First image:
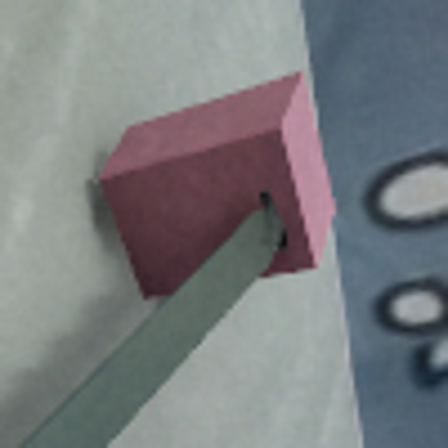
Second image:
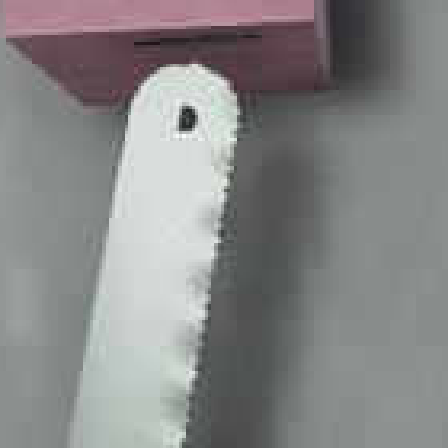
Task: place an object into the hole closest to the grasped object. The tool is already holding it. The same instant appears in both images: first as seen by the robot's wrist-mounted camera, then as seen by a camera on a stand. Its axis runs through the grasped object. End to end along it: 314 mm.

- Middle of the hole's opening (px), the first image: (275, 220)
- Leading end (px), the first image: (272, 228)
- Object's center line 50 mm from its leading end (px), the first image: (163, 344)
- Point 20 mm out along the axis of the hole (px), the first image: (254, 278)
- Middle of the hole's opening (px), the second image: (195, 39)
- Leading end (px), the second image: (195, 63)
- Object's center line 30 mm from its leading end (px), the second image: (144, 351)
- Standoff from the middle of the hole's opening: 2.7 mm
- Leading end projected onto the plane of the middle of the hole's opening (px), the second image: (195, 39)
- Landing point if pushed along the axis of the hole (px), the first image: (275, 220)
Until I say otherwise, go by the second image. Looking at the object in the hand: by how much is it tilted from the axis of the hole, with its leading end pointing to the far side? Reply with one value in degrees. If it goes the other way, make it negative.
-8.5
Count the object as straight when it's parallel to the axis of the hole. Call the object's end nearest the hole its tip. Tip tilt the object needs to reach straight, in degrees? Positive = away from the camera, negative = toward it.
+8.5°
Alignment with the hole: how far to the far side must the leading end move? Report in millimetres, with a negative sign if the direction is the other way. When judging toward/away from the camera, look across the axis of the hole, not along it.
0.1
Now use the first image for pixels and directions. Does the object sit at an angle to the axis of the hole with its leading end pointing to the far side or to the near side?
Far side
